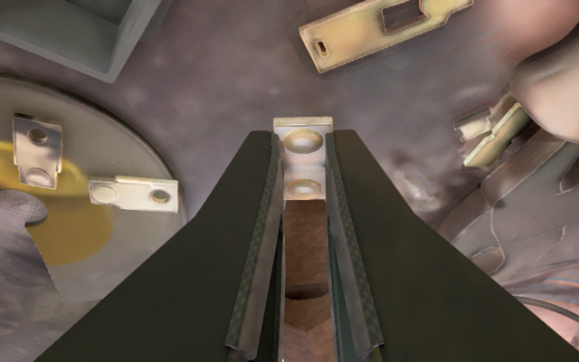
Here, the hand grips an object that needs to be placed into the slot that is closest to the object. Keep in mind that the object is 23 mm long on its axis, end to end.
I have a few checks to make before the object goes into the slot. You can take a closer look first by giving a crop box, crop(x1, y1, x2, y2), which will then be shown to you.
crop(180, 30, 480, 330)
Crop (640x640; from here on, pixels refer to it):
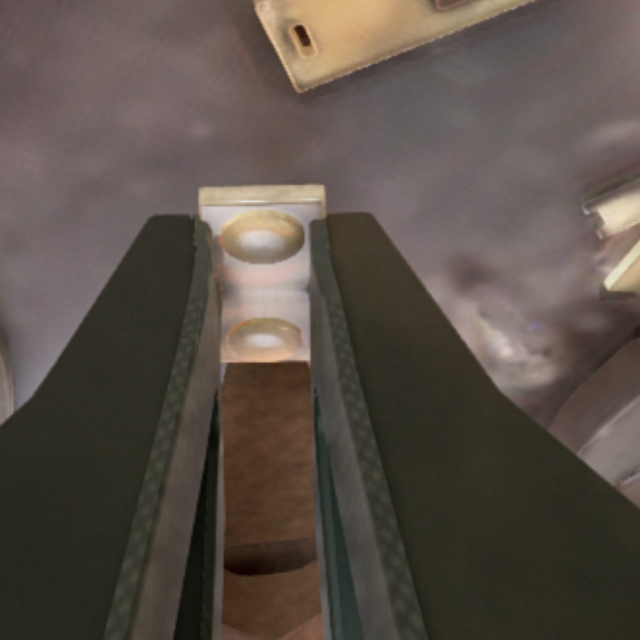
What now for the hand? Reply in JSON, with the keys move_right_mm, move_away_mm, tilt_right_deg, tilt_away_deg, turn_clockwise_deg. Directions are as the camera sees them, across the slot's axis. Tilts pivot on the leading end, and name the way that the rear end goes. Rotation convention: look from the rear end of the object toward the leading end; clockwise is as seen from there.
{"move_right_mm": -4.7, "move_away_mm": -3.1, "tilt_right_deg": -6, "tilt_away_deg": 13, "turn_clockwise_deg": 0}
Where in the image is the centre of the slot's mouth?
(269, 557)
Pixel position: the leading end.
(265, 359)
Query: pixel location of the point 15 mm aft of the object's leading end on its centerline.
(263, 262)
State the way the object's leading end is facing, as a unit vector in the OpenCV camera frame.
[0.03, 0.55, 0.84]
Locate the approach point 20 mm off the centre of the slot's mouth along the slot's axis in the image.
(232, 432)
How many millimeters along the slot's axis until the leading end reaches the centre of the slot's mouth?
24.9 mm
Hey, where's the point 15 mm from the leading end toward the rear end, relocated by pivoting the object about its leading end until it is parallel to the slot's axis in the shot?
(234, 237)
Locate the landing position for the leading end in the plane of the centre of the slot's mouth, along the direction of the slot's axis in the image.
(307, 522)
